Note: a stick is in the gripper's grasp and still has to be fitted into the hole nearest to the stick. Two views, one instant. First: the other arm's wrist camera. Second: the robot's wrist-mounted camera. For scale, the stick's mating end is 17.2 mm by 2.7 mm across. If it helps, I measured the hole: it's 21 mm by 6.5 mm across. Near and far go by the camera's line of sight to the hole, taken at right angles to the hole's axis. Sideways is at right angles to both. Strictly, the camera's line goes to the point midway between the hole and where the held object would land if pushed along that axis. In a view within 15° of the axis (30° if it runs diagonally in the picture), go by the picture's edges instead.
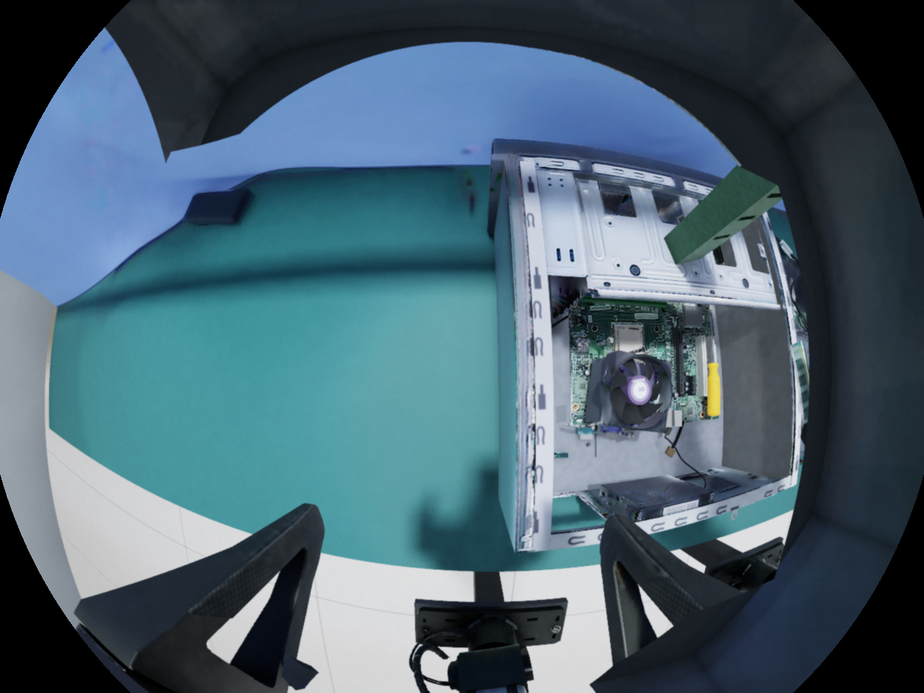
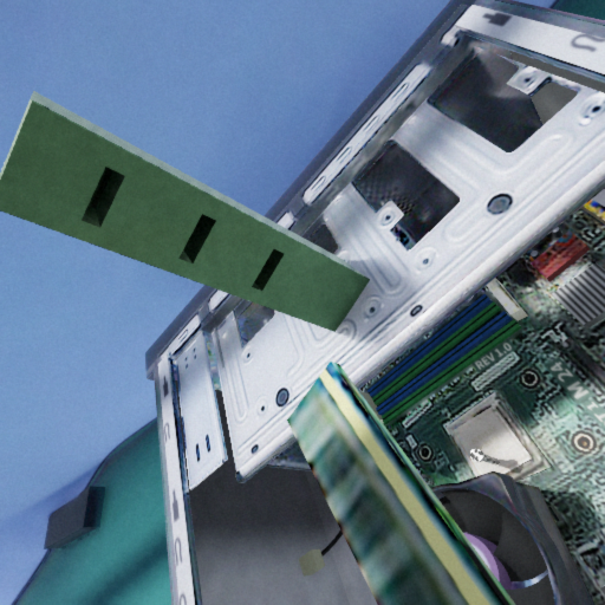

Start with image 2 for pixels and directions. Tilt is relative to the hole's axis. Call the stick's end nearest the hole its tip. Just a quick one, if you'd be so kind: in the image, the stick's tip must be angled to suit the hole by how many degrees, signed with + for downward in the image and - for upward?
+1.5°

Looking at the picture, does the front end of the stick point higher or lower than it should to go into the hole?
higher

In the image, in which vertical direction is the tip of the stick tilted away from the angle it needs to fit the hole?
Up

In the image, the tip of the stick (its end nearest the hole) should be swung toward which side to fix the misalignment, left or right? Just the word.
left

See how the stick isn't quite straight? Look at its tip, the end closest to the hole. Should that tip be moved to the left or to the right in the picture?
Left

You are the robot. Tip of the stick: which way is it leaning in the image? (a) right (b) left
a

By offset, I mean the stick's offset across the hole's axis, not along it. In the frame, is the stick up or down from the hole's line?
It's up from the line in the frame.

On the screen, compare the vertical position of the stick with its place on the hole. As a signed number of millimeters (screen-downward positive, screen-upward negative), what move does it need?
+3.9 mm

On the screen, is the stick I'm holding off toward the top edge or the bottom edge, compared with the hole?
top

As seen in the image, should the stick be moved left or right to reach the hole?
Right

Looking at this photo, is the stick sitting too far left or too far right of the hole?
It's sitting too far left.
